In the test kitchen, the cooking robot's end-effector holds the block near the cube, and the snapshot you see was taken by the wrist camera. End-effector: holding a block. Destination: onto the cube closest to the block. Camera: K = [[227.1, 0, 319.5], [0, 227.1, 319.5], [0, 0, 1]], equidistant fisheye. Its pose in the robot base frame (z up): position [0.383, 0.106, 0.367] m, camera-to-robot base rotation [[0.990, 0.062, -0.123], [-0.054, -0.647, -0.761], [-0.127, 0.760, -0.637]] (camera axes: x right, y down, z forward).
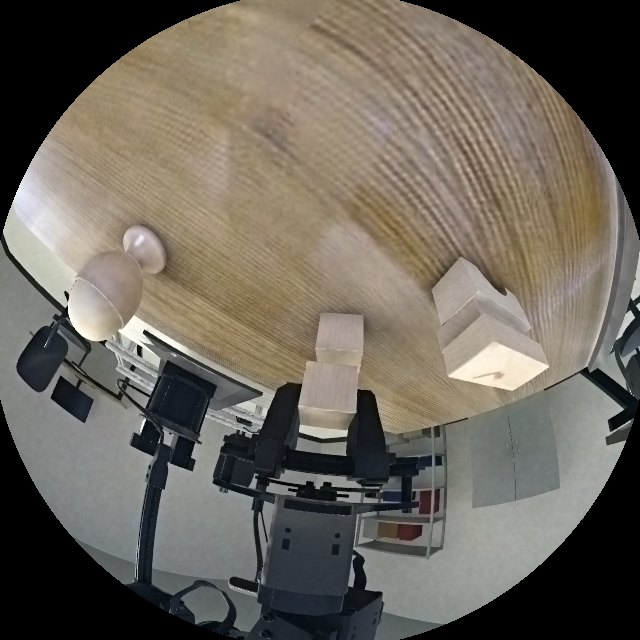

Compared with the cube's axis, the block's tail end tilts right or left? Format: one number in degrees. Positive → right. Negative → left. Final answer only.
0.4

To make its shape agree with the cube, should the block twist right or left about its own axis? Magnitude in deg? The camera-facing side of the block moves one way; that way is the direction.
Left, 5.6°

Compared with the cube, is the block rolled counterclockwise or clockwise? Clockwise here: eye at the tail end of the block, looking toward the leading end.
Clockwise

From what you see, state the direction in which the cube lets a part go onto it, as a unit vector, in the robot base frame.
[0.00, 0.00, -1.00]

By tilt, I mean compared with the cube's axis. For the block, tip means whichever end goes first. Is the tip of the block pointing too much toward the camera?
No

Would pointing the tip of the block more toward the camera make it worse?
No

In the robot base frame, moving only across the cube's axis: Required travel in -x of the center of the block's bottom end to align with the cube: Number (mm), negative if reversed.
-4

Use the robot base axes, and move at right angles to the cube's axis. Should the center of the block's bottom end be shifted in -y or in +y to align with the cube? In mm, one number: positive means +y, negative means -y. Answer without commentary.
-6

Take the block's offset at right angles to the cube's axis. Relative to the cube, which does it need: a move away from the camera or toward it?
away

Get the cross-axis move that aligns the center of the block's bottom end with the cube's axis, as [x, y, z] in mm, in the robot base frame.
[4.2, -5.5, 0.0]

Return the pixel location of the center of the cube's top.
(338, 361)

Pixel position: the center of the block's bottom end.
(330, 375)

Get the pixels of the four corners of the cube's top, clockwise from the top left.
(315, 347), (363, 351), (359, 373), (317, 370)

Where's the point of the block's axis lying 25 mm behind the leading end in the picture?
(326, 413)

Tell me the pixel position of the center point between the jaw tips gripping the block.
(328, 391)

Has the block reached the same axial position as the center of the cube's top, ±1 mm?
No

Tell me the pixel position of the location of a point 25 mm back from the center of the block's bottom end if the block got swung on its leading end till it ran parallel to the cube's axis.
(325, 414)

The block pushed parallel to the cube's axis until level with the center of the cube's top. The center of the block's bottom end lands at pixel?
(332, 357)

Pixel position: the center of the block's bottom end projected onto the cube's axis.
(337, 380)
